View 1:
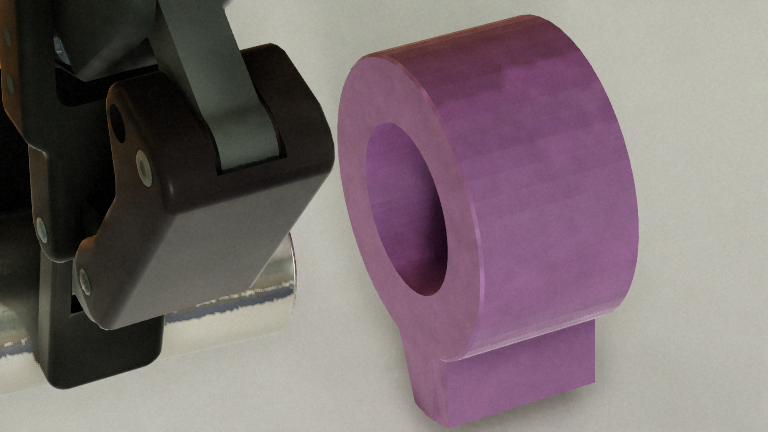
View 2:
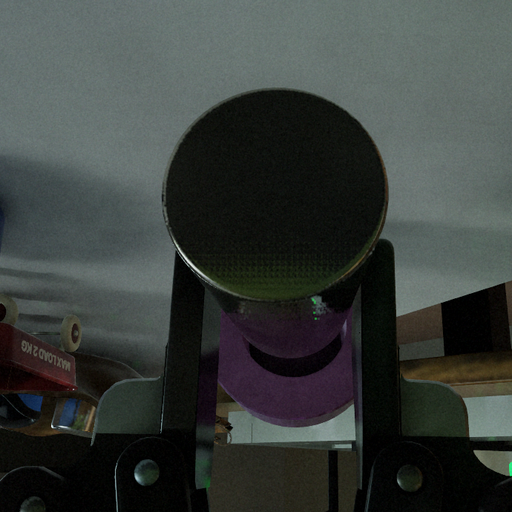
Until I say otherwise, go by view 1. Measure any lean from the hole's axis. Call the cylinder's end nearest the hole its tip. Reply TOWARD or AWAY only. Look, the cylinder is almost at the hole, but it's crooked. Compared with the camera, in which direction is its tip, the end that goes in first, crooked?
AWAY
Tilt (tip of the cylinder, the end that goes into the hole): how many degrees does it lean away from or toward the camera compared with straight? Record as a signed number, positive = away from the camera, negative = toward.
4°
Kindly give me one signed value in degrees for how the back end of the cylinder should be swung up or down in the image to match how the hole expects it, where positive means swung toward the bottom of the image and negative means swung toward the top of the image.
+3°
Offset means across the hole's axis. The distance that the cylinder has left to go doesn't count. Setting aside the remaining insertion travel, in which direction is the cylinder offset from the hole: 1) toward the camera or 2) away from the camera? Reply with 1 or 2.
1
